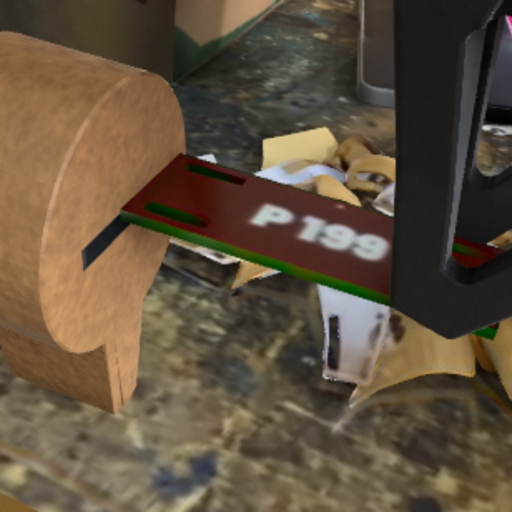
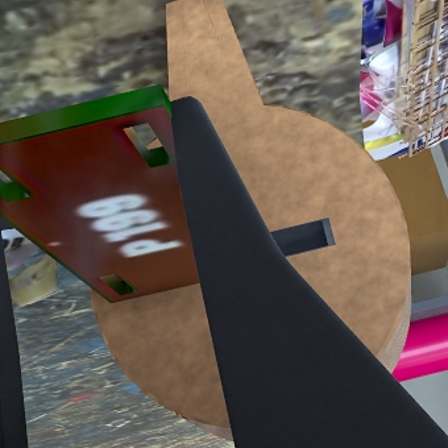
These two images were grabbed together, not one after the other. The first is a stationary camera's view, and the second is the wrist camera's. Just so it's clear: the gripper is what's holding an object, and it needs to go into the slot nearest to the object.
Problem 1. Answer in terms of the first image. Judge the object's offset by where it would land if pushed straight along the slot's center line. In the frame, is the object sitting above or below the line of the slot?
Above

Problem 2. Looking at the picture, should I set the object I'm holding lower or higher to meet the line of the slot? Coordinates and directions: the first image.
lower

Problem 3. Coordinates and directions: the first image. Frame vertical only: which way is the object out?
Toward the top

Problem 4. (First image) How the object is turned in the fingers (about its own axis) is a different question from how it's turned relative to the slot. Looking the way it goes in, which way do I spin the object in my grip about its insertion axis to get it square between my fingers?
Counterclockwise

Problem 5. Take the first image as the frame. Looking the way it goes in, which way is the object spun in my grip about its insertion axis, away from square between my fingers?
Clockwise

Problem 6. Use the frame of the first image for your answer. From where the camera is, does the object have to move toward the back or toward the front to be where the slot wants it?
front
